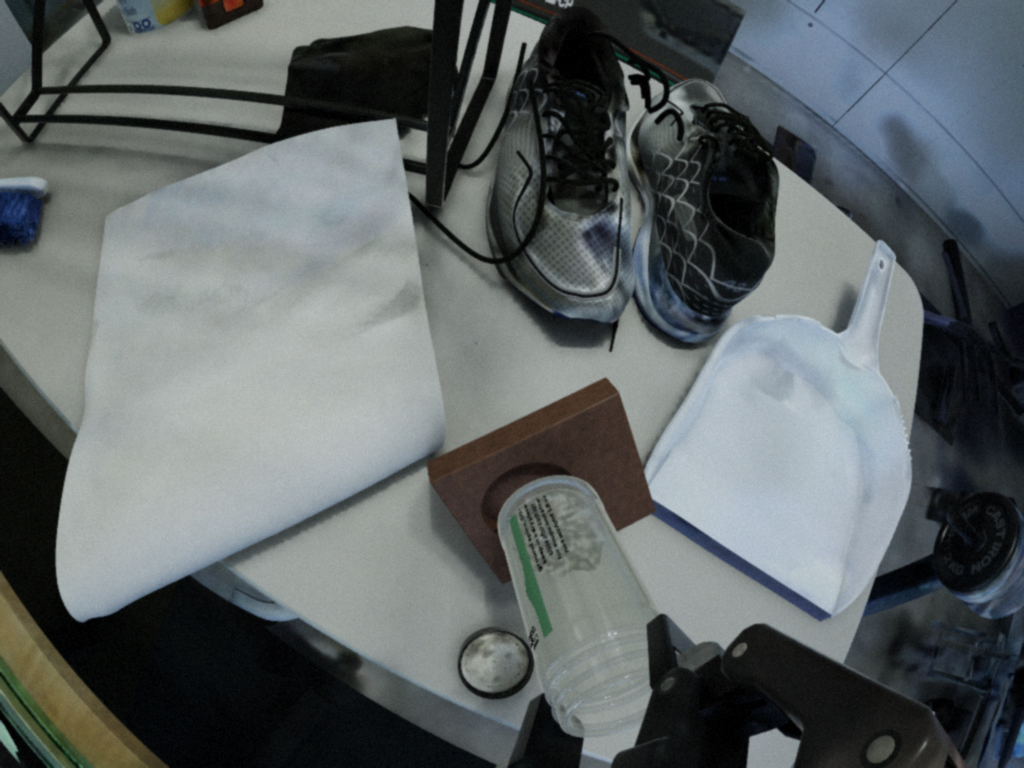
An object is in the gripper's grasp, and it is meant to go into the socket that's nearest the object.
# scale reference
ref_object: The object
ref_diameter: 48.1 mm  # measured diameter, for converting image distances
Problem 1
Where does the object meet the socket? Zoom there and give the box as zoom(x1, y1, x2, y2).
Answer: zoom(300, 300, 740, 740)
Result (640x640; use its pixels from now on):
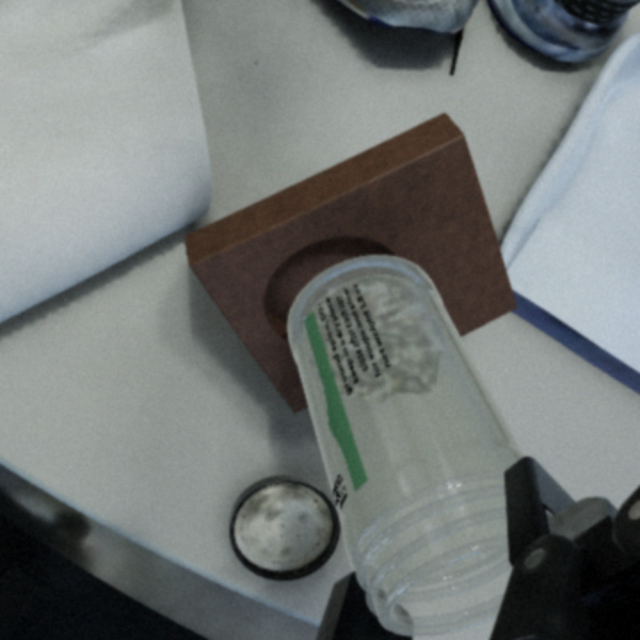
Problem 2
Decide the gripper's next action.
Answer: Tilt the object's tail end 2° away from the camera, pivoting on its leading end. Shift the object 0.59 cm left and 0.78 cm away from the camera. Then push it straight in.
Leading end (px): (362, 314)
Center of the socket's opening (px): (334, 295)
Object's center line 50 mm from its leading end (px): (409, 433)
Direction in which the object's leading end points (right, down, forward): [-0.19, -0.42, 0.89]
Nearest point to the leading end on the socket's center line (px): (351, 337)
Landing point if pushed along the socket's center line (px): (344, 273)
